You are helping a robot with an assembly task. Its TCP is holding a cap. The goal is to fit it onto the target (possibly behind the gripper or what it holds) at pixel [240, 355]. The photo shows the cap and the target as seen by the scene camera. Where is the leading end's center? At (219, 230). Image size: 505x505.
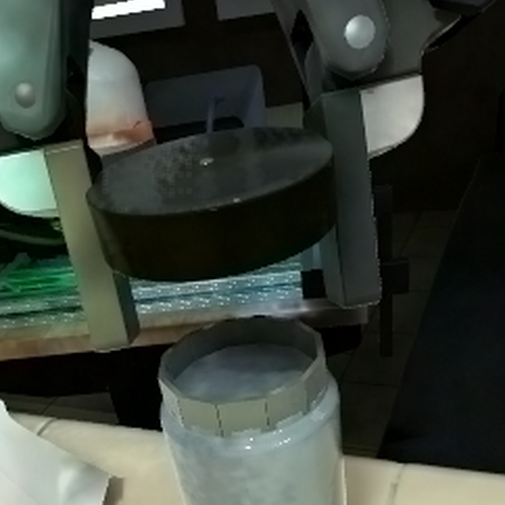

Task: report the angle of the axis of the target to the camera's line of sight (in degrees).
60°
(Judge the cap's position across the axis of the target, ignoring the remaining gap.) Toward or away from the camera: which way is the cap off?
Toward the camera
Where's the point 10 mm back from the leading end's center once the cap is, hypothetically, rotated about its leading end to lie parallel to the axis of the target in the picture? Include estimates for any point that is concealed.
(209, 175)
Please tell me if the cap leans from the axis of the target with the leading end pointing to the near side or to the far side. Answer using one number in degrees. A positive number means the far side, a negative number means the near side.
1
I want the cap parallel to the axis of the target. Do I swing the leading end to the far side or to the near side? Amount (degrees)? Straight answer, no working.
near side, 1°
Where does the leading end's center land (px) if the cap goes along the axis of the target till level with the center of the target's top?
(243, 371)
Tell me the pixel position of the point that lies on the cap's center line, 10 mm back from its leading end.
(209, 175)
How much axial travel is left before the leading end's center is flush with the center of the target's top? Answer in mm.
31.4 mm
